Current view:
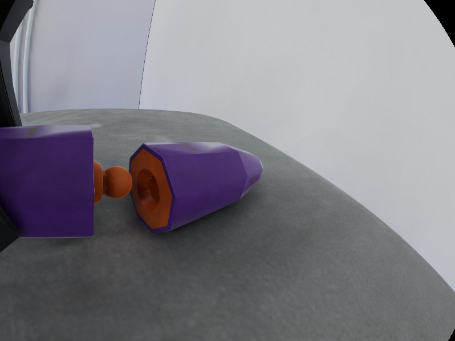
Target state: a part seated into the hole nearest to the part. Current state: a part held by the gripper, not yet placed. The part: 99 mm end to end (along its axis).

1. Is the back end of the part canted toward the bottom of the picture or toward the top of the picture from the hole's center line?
up

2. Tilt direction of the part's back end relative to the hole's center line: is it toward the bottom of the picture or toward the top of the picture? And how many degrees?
up, 11°

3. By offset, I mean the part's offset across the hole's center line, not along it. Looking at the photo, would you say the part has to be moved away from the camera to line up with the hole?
Yes

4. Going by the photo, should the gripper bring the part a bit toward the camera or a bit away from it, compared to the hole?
A bit away from the camera, 6 mm.

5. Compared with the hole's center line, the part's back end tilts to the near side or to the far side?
far side

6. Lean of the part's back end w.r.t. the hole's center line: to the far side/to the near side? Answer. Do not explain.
far side
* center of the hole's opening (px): (147,190)
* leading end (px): (131,182)
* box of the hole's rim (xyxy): [137, 169, 159, 211]
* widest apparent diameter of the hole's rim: 43 px
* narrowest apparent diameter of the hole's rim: 20 px
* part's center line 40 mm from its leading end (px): (14,183)
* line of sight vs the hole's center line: 62°
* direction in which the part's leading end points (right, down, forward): [0.84, -0.02, 0.54]
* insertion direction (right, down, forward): [0.75, -0.20, 0.63]
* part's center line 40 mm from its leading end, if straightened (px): (13,208)
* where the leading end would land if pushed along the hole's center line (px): (152,177)
